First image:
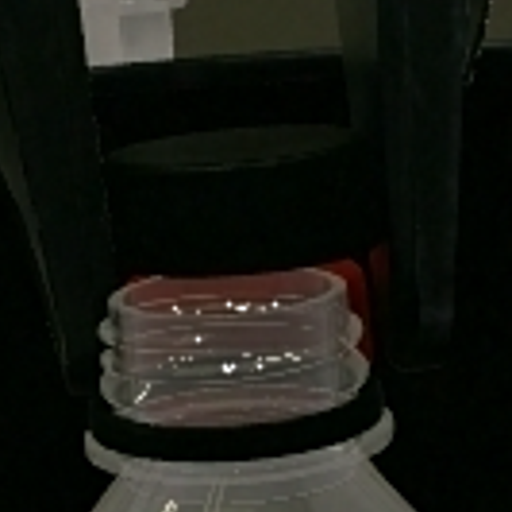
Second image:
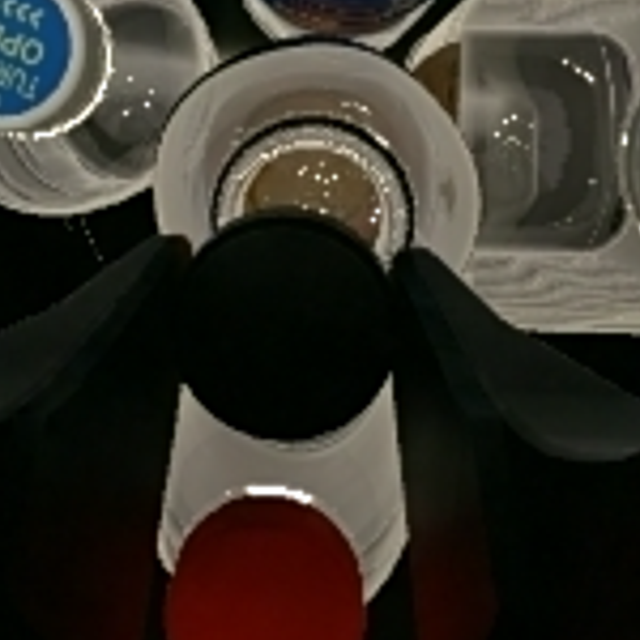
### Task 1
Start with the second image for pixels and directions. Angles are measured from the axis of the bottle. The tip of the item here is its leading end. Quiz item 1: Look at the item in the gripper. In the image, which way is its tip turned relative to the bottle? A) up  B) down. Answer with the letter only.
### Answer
A
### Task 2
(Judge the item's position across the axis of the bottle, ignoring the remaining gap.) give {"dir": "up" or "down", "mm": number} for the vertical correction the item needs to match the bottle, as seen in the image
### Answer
{"dir": "up", "mm": 12.1}
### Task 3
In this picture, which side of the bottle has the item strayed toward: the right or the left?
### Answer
It has strayed toward the left.
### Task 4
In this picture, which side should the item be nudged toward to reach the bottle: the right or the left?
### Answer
It should be nudged toward the right.
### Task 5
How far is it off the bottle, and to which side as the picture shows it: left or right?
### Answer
3.3 mm to the left
